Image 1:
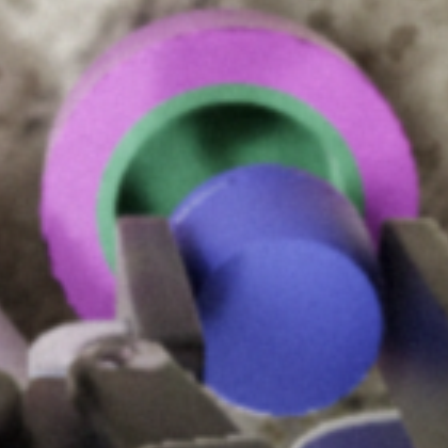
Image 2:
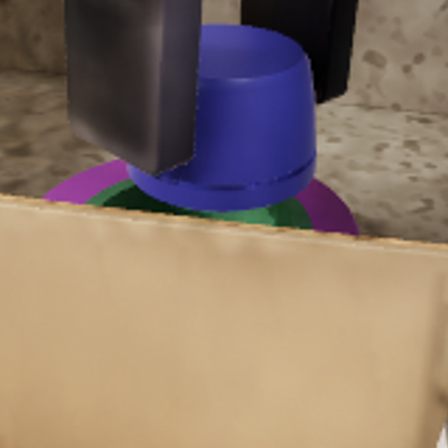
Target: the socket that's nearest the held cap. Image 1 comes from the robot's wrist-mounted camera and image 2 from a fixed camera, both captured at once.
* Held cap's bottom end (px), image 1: (262, 263)
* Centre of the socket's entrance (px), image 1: (230, 213)
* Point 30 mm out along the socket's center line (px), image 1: (257, 294)
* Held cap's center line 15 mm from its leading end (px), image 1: (278, 307)
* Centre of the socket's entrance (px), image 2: (193, 225)
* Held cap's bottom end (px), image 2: (223, 167)
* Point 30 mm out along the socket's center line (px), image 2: (195, 67)
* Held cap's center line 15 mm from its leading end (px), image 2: (225, 86)
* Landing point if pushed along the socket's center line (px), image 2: (222, 225)
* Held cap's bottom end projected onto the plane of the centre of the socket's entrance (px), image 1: (251, 233)
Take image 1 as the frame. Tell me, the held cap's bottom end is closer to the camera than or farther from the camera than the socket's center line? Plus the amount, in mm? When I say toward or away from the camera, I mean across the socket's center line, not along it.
4.4 mm farther
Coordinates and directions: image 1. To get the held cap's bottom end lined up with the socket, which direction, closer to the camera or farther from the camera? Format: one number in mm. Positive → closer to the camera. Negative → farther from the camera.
4.4
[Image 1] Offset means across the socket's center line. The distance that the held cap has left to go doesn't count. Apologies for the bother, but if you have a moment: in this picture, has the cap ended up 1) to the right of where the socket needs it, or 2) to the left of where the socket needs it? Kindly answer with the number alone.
1
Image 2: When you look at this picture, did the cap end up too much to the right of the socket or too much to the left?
right
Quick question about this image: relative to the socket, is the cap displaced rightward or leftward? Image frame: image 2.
It's displaced rightward.
